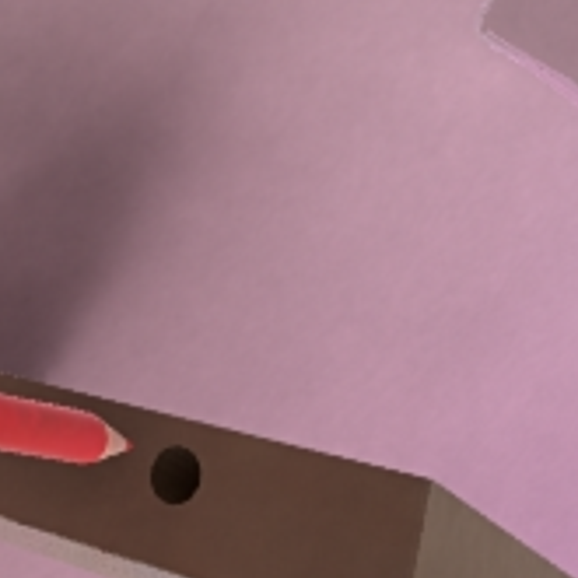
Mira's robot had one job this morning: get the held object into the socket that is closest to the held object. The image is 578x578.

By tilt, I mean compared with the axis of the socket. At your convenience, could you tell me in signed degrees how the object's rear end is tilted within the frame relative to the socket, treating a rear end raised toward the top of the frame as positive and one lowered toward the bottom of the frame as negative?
-9°
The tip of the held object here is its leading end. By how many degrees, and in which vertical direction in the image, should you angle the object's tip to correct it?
9° down
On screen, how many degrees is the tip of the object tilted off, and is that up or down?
9°, up
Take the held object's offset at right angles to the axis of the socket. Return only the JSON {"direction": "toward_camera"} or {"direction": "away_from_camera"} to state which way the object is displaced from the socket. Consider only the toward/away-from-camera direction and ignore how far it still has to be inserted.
{"direction": "away_from_camera"}
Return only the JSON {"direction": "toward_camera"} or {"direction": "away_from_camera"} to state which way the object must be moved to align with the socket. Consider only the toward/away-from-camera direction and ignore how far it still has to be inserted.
{"direction": "toward_camera"}
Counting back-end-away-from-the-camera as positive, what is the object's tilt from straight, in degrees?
-5 degrees
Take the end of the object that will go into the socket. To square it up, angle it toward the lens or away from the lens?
Toward the lens
